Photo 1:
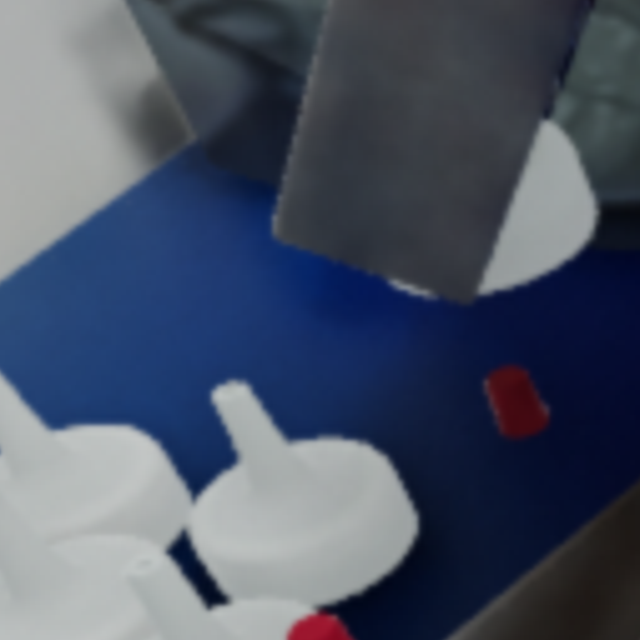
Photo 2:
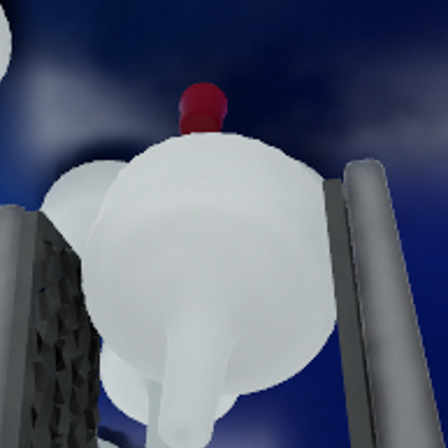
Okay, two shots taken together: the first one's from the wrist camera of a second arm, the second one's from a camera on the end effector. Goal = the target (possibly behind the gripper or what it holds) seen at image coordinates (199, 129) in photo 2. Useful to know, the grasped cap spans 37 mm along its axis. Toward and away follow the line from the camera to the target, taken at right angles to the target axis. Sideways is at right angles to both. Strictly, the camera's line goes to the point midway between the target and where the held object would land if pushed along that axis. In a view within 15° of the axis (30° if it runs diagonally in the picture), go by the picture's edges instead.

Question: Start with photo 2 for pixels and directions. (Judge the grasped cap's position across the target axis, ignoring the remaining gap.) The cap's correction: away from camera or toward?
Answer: Toward the camera.
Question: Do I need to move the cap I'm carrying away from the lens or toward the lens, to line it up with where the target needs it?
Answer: I need to move it toward the lens.
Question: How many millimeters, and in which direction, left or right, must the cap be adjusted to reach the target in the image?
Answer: 4.5 mm, left
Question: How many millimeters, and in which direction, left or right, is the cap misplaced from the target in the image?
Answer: 4.5 mm, right
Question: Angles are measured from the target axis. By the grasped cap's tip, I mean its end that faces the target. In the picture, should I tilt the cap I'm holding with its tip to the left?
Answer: Yes
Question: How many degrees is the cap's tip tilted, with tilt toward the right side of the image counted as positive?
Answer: 2°
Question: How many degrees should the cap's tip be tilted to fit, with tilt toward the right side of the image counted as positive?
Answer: -2°
